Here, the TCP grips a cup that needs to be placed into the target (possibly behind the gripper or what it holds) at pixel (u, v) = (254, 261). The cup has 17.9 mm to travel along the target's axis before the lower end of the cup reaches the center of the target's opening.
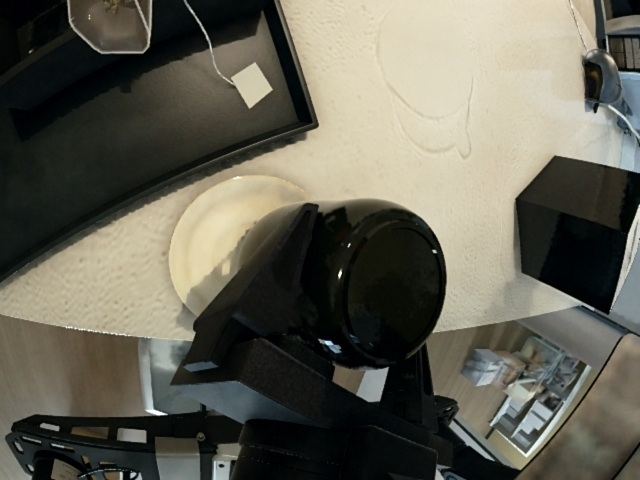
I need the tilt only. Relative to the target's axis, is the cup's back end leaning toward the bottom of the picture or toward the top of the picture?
up
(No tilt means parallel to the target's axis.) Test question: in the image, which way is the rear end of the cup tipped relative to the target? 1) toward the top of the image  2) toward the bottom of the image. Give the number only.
1
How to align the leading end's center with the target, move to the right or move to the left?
left
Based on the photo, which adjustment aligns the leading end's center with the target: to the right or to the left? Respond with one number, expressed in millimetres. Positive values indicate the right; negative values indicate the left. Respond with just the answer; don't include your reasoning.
-28
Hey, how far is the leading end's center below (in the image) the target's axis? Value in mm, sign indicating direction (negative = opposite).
5
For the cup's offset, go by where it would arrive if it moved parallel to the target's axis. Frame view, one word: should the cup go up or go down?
up
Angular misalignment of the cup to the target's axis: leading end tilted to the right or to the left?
left
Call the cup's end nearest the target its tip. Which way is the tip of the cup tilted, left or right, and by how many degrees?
Left, 8 degrees
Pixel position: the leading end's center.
[301, 271]
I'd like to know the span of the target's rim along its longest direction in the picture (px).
155
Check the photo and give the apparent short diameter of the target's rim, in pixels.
143
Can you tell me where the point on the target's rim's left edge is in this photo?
[175, 272]
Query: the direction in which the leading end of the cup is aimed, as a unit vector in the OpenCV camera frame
[-0.50, 0.00, 0.87]
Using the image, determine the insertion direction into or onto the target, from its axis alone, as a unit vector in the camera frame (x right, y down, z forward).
[-0.39, -0.30, 0.87]
